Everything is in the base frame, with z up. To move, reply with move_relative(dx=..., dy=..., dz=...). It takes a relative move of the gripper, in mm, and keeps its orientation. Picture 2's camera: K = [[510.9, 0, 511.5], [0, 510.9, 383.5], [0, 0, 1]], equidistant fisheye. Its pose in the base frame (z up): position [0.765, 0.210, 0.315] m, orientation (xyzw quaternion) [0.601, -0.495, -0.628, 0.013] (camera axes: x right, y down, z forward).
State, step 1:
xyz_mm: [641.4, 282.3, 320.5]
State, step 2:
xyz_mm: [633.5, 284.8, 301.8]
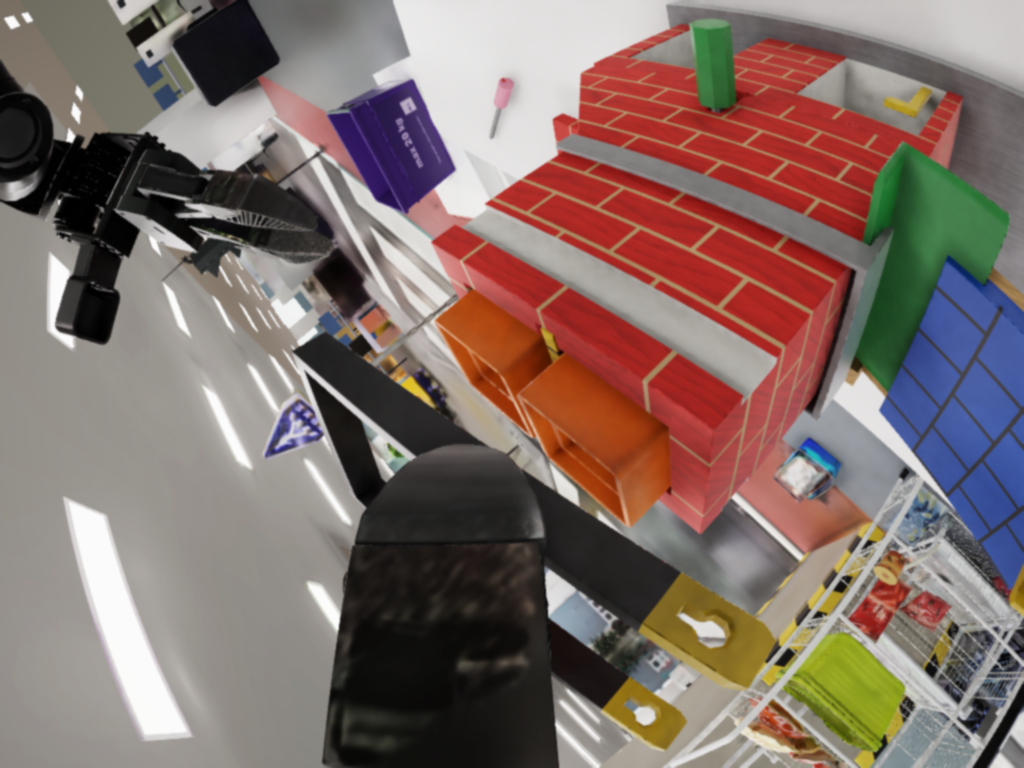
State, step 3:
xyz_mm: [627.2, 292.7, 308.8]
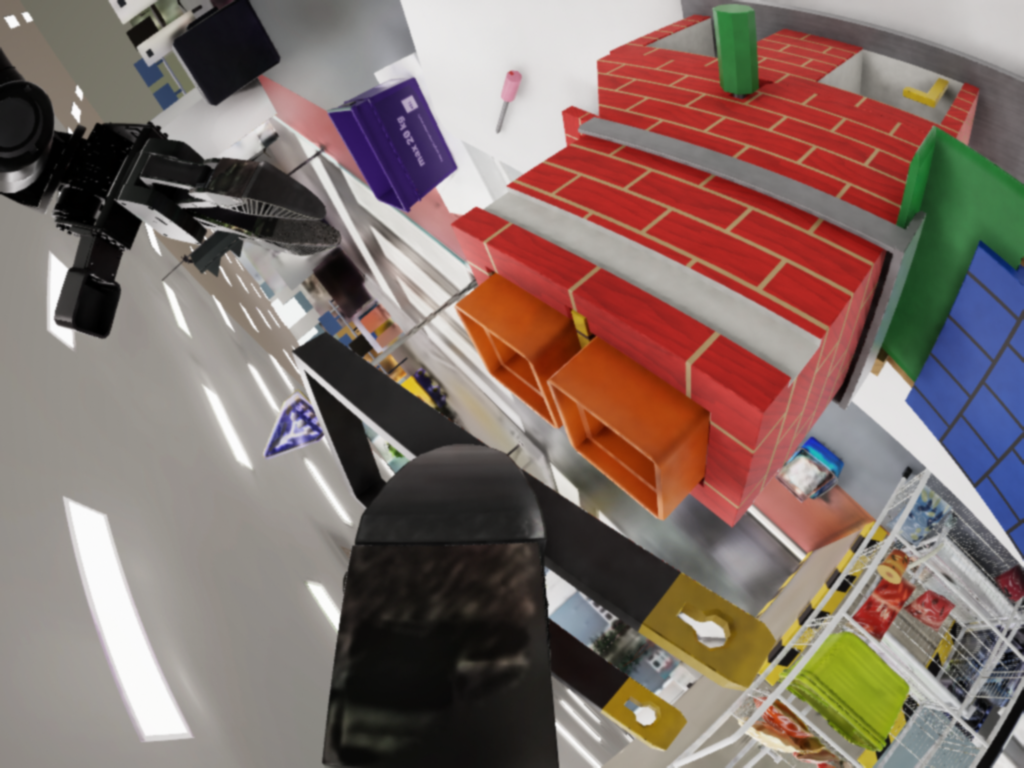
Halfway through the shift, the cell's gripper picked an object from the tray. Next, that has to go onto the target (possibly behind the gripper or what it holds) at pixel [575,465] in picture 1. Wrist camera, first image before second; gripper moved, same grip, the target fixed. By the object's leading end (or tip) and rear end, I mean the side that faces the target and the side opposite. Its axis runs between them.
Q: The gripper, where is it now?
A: [627.2, 292.7, 308.8]
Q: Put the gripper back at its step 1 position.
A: move_relative(dx=14.2, dy=-10.4, dz=11.7)
